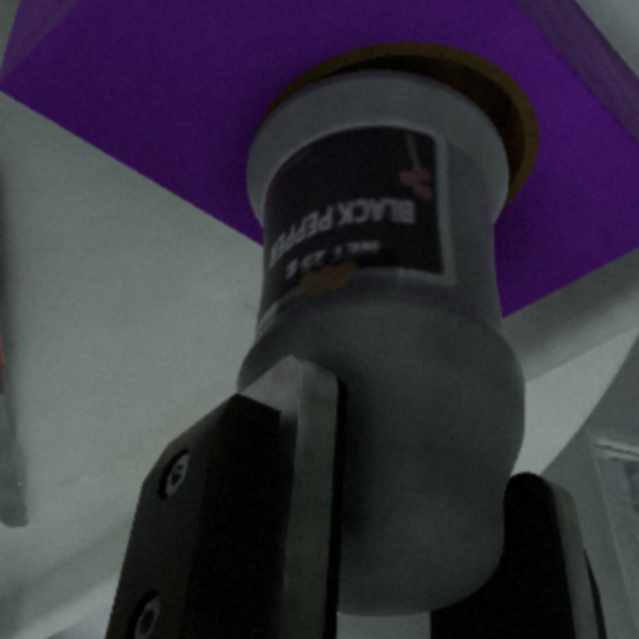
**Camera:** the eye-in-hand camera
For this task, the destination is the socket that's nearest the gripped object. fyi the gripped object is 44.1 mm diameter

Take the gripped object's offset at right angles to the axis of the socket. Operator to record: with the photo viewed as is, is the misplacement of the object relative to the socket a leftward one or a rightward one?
Leftward
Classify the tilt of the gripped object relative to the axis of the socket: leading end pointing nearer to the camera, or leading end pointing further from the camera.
Further
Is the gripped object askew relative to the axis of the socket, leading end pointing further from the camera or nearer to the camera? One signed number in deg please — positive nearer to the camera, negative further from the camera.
-6
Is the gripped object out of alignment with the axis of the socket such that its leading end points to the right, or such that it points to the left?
Right
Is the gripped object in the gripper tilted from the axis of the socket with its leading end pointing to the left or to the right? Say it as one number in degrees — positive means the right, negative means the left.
4
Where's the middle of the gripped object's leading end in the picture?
(377, 177)
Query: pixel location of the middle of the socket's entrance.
(397, 160)
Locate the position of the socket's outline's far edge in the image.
(406, 242)
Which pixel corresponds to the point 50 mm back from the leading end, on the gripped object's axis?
(381, 425)
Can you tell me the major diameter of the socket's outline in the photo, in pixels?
259 px
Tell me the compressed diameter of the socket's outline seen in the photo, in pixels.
186 px
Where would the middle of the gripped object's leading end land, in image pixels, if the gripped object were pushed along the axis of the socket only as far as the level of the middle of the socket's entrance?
(375, 159)
